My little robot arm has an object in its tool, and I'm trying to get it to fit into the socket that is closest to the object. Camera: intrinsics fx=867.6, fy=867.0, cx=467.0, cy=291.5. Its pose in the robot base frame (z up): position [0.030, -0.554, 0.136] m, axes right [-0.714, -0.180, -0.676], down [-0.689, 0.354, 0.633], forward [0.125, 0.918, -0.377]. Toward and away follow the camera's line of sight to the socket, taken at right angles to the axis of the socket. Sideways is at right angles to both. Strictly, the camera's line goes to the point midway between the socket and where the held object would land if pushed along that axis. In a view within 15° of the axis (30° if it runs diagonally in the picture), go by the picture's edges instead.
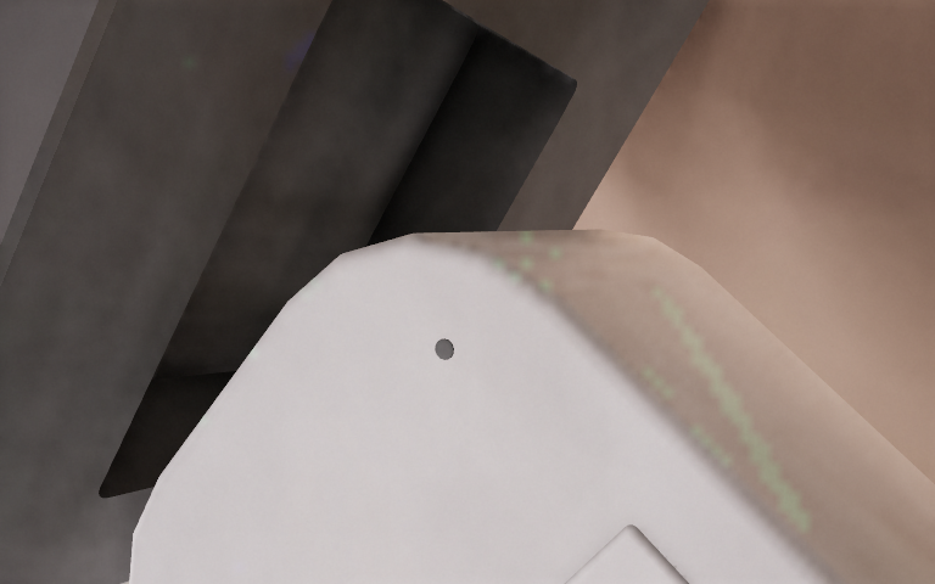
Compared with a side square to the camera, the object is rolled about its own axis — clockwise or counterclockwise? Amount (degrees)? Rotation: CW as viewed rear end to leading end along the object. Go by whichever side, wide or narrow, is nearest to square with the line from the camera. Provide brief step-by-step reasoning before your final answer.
Across its leading end, its midline runs from (285, 457) to (460, 240)
Square to the camera, that would run from (245, 462) to (483, 254)
So it's rolled about 30° counterclockwise
=> counterclockwise, 30°
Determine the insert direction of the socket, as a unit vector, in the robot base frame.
[0.95, 0.31, 0.00]
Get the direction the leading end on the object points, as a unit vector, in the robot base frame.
[0.99, 0.13, -0.10]
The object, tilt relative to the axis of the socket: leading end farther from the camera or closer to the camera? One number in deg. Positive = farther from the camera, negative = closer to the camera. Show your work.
If it were straight, the object would be seen about 64° from end-on
It's seen about 72° from end-on
Its rear end leans 72 - 64 = 8° farther from the camera, so its leading end points closer to the camera
=> -8
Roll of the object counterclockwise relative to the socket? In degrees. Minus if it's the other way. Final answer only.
3
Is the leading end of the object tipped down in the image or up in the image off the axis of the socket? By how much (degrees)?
up, 9°
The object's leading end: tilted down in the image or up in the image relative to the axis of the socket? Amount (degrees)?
up, 9°
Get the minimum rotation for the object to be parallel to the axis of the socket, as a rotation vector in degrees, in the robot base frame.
[2, -5, 10]
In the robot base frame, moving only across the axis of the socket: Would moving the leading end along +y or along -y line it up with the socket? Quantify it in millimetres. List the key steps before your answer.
Move down in the image ≈ -10.8 mm, along [-0.10, 0.31, 0.94]
Move farther from the camera ≈ 0.9 mm, along [-0.29, 0.90, -0.33]
y: -10.8 × 0.31 + 0.9 × 0.9 = -2.5 mm
=> -y, 2.5 mm
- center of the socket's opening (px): (372, 261)
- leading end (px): (367, 356)
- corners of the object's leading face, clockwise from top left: (319, 246), (547, 237), (393, 416), (120, 519)
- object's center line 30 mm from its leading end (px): (515, 524)
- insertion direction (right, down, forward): [-0.73, -0.54, 0.40]
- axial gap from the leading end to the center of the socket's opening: 9.3 mm
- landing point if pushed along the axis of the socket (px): (322, 318)
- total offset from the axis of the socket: 10.8 mm
